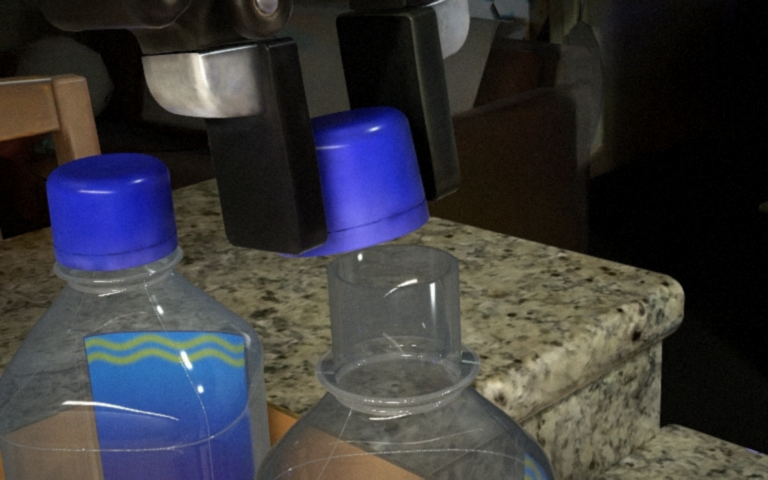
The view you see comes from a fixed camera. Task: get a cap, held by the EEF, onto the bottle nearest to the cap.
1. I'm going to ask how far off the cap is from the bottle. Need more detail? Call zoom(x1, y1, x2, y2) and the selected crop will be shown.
zoom(130, 30, 460, 360)
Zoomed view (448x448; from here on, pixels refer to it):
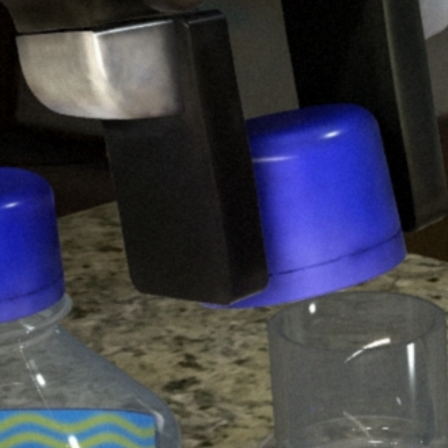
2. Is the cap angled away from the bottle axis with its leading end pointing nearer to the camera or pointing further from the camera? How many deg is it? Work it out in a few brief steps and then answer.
If it were straight, the cap would be seen about 71° from end-on
It's seen about 78° from end-on
Its top leans 78 - 71 = 7° further from the camera, so its leading end points nearer to the camera
Final answer: 7° nearer
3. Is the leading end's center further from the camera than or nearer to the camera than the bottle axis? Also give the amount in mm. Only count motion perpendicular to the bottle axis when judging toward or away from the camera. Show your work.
Leading end at x=301, y=276, bottle at x=356, y=320
Gap along the axis ≈ 5.6 mm
Pushed straight on, it lands at x=304, y=313
Its miss has a component of 9.6 px further from the camera
Scale that way ≈ 2.43 px/mm
Offset = 9.6 / 2.43 = 4.0 mm
Final answer: 4.0 mm further
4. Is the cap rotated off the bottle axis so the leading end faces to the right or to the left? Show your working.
Leading end at x=301, y=276
20 mm back along its center line: x=271, y=139
If it were straight, that would be at x=293, y=139
The difference has a component of 22.3 px to the left
At about 7.23 px/mm, that's 22.3 / 7.23 = 3.1 mm
Its top leans asin(3.1 / 20) = 9° that way, so its leading end points to the right
Final answer: right
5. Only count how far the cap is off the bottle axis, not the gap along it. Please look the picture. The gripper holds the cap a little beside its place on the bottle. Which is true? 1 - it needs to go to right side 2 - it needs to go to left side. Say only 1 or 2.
1
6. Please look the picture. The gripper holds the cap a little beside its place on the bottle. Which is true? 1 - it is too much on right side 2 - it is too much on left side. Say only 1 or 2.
2
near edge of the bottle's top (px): x=360, y=353
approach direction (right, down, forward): [0.05, 0.94, 0.33]
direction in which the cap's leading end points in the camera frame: [0.21, 0.96, 0.21]
